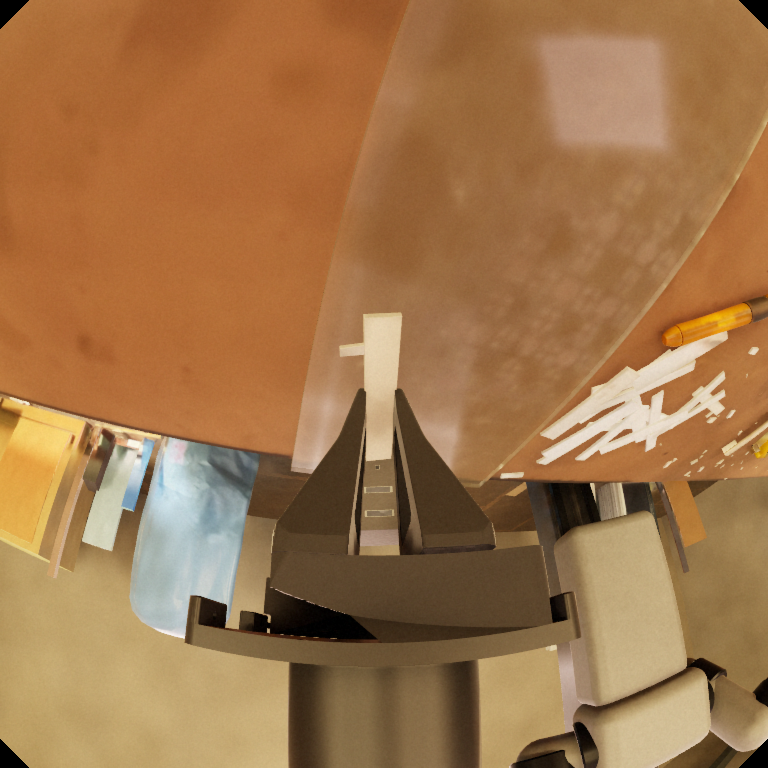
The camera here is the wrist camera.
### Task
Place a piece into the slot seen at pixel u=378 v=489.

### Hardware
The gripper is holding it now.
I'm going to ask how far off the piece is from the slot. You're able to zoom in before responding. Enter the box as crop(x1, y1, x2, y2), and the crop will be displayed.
crop(320, 390, 440, 510)
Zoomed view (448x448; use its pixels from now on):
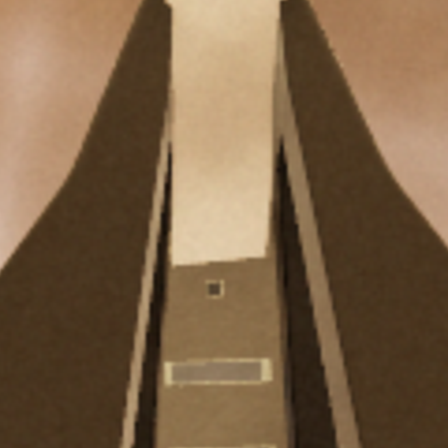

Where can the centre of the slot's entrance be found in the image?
(217, 372)

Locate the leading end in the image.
(218, 254)

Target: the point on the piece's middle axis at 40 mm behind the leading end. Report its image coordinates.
(220, 57)

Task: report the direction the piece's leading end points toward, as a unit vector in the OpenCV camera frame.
[-0.02, 0.72, 0.70]

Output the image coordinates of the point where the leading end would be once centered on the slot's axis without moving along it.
(217, 293)

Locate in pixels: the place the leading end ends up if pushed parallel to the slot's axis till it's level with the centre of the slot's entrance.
(218, 336)

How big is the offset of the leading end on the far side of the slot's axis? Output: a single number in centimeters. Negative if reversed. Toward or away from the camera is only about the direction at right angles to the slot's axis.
0.60

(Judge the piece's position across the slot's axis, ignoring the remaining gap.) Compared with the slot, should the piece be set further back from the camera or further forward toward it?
Further forward

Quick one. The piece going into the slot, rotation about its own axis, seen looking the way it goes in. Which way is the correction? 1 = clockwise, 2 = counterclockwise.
1

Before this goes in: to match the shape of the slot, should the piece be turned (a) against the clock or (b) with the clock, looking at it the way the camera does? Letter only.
b

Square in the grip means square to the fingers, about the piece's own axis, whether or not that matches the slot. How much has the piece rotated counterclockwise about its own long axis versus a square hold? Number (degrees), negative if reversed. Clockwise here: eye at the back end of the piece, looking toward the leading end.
6

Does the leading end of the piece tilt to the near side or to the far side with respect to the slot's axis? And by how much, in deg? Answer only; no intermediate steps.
Near side, 5°

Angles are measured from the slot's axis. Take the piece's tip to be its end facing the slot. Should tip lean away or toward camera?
away
